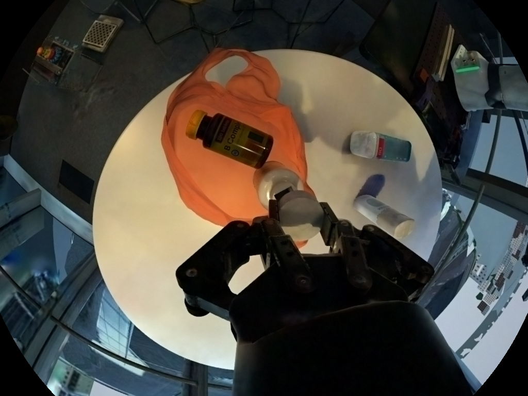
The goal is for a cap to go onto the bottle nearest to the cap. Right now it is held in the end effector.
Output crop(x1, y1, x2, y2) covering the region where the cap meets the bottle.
crop(250, 150, 350, 250)
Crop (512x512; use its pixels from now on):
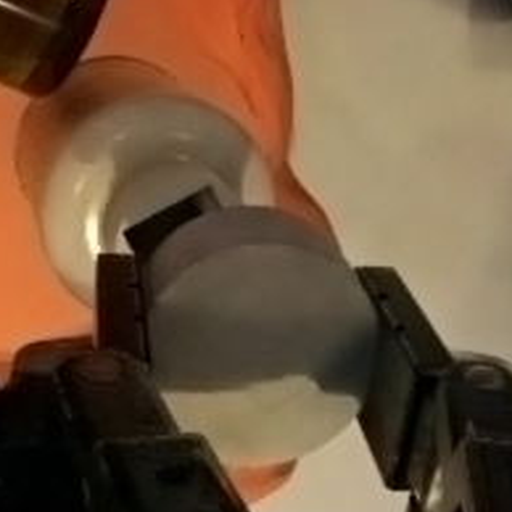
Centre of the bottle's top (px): [187, 249]
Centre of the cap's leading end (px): [244, 310]
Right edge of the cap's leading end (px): [351, 311]
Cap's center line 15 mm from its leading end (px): [256, 351]
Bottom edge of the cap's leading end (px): [236, 406]
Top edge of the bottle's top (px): [189, 177]
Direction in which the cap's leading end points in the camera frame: [0.02, -0.38, 0.93]
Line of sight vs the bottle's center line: 24°
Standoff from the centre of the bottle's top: 43.2 mm
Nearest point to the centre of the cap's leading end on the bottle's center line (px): [250, 330]
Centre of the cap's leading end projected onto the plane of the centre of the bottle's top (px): [181, 232]
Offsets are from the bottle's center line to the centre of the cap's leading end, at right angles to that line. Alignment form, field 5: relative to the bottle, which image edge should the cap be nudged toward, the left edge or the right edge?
Right edge
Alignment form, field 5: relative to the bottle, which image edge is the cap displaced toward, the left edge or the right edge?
Left edge
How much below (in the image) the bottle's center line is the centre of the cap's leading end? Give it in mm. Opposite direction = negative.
-3.9
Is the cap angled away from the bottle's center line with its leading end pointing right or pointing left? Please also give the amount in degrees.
Right, 10°
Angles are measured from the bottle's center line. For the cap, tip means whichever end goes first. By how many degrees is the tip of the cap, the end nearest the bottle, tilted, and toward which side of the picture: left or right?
10° to the right
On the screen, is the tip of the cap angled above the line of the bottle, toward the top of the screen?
Yes
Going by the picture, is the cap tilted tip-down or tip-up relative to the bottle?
tip-up
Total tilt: 10°
